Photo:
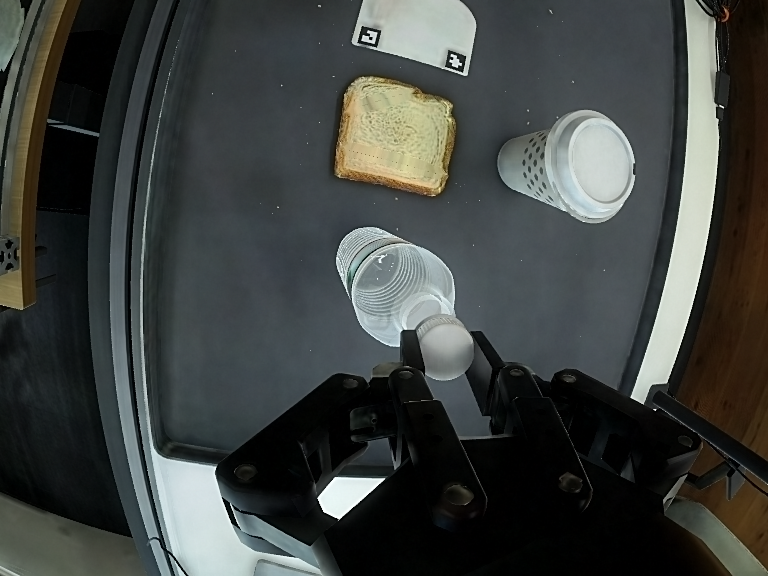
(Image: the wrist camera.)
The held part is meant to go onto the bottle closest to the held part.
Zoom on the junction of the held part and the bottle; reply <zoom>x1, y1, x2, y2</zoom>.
<zoom>370, 280, 500, 410</zoom>
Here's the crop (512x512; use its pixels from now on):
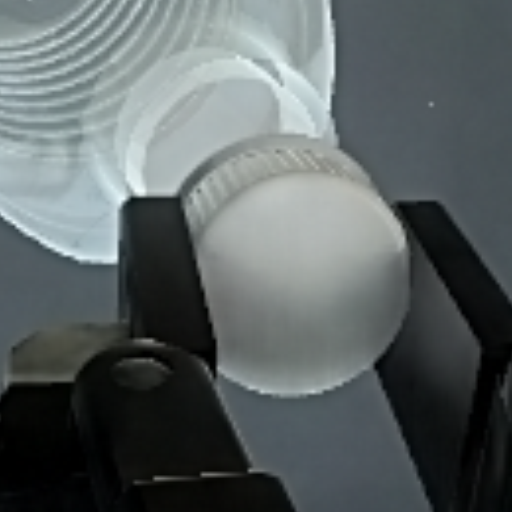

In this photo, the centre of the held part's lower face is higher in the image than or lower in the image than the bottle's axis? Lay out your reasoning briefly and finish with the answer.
Leading end at x=273, y=246, bottle at x=231, y=166
Gap along the axis ≈ 6.2 mm
Pushed straight on, it lands at x=256, y=227
Its miss has a component of 62.8 px down in the image
Scale that way ≈ 7.9 px/mm
Offset = 62.8 / 7.9 = 7.9 mm
=> lower

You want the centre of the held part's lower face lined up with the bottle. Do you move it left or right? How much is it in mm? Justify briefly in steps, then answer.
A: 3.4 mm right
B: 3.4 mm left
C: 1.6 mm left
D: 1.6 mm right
Leading end at x=273, y=246, bottle at x=231, y=166
Gap along the axis ≈ 6.2 mm
Pushed straight on, it lands at x=256, y=227
Its miss has a component of 27.7 px right
Scale that way ≈ 8.03 px/mm
Offset = 27.7 / 8.03 = 3.4 mm
=> B

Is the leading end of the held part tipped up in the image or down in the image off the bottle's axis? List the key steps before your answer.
Leading end at x=273, y=246
10 mm back along its center line: x=289, y=271
If it were straight, that would be at x=302, y=279
The difference has a component of 8.6 px up in the image
At about 8.35 px/mm, that's 8.6 / 8.35 = 1.0 mm
Its rear end leans asin(1.0 / 10) = 6° that way, so its leading end points down in the image
=> down

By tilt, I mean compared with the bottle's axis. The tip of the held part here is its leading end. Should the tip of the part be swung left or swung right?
It should be swung left.

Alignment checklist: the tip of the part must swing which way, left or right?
left
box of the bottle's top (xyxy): [140, 76, 319, 253]
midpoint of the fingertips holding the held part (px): x=276, y=273
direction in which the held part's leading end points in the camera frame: [-0.04, -0.14, 0.99]
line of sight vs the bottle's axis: 26°
